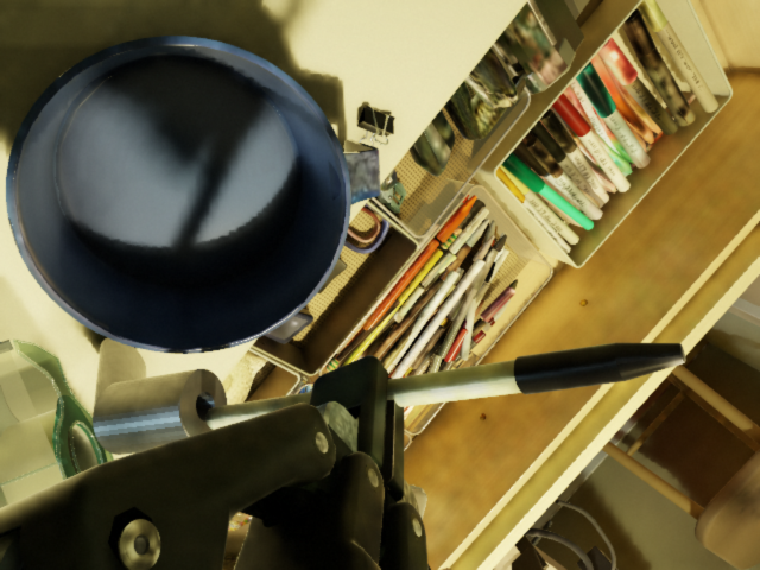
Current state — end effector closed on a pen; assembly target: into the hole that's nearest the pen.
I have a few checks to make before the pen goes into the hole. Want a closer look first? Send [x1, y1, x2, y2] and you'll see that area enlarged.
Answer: [170, 340, 300, 470]
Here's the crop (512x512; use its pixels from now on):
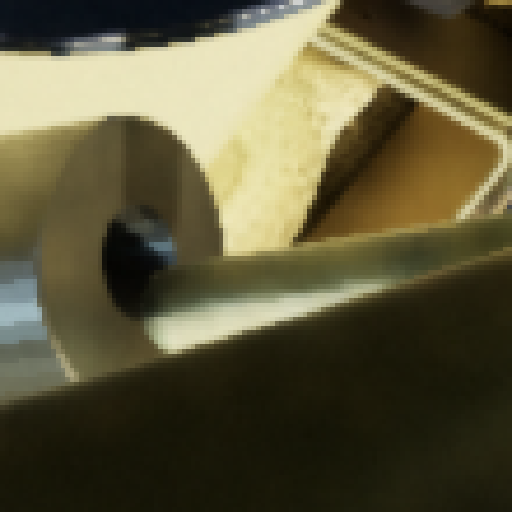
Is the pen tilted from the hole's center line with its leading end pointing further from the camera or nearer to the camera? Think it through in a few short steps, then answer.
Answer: If it were straight, the pen would be seen about 54° from end-on
It's seen about 37° from end-on
Its tail end leans 54 - 37 = 17° nearer to the camera, so its leading end points further from the camera
=> Further
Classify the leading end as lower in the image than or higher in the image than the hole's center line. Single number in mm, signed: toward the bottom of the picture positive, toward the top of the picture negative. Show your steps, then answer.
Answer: Leading end at [176, 309], hole at [139, 261]
Gap along the axis ≈ 3.5 mm
Pushed straight in, it lands at [143, 313]
Its miss has a component of 52.1 px toward the bottom of the picture
Scale that way ≈ 10.99 px/mm
Offset = 52.1 / 10.99 = 4.7 mm
=> +4.7
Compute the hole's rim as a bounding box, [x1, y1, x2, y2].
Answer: [102, 203, 175, 320]
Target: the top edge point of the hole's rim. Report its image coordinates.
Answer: [135, 202]
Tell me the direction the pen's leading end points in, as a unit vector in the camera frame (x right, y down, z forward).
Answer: [-0.80, 0.23, 0.56]
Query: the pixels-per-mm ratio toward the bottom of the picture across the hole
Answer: 10.9
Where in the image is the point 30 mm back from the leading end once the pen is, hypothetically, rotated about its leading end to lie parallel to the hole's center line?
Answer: [463, 272]
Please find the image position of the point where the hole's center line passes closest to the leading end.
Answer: [171, 256]
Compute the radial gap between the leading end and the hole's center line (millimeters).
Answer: 4.7 mm
